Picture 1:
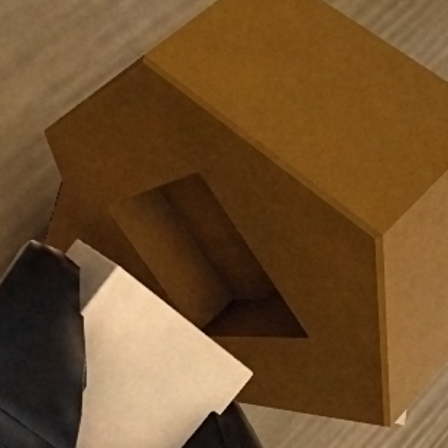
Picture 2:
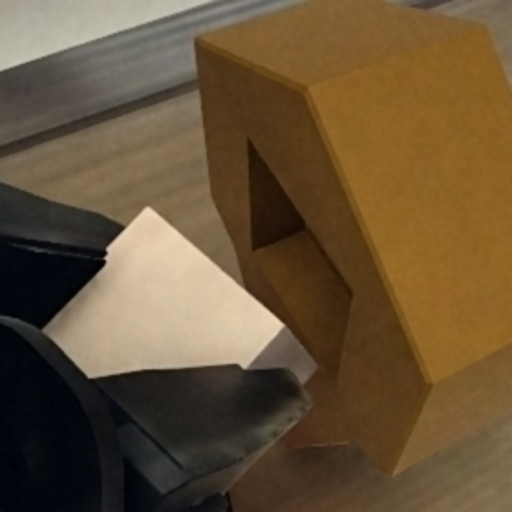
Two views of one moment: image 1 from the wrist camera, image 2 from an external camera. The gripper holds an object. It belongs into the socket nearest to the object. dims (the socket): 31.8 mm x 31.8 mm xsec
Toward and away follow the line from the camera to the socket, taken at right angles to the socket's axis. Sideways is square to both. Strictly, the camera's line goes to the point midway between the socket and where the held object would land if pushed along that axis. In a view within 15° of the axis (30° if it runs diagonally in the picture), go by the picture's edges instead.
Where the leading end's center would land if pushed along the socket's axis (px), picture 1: [196, 265]
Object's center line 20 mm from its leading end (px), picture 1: [85, 391]
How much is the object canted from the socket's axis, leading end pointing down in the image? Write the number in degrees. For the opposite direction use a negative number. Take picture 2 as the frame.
-23.1
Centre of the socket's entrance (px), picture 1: [197, 265]
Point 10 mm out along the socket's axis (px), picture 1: [158, 301]
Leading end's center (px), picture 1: [158, 299]
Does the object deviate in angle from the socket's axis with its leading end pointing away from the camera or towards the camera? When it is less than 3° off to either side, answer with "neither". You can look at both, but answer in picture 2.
Towards
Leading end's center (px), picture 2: [241, 292]
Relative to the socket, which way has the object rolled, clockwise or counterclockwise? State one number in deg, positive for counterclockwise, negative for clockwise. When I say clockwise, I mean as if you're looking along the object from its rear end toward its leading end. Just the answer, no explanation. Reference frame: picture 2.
-2.8
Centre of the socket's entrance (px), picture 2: [294, 269]
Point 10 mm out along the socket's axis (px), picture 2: [240, 293]
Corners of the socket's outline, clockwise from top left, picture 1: [105, 206], [198, 171], [309, 338], [196, 335]
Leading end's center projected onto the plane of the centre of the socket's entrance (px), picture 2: [294, 269]
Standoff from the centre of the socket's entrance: 10 mm
